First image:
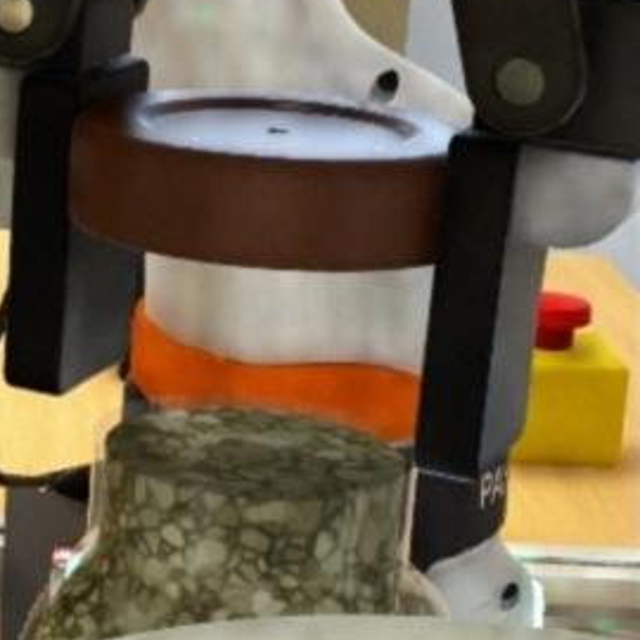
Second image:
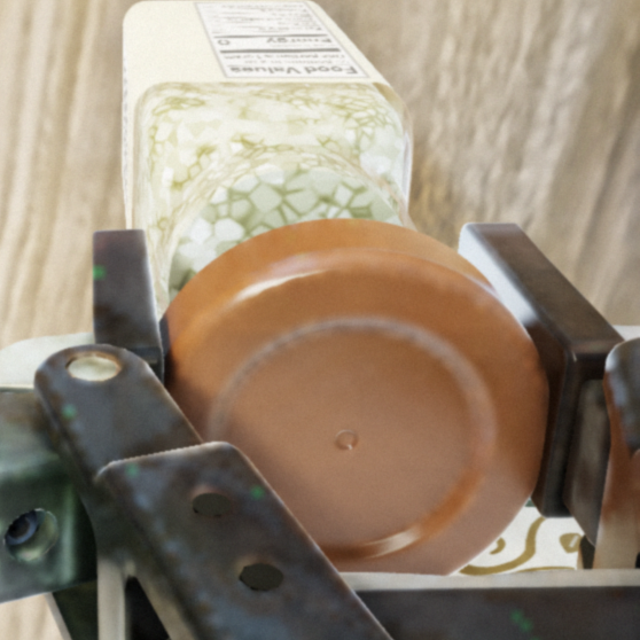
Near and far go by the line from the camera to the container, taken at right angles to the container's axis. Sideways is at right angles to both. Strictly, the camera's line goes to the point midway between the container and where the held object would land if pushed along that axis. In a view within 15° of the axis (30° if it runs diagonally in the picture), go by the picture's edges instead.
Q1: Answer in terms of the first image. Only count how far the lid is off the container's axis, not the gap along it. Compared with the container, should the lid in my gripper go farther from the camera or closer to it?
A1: It should go farther from the camera.
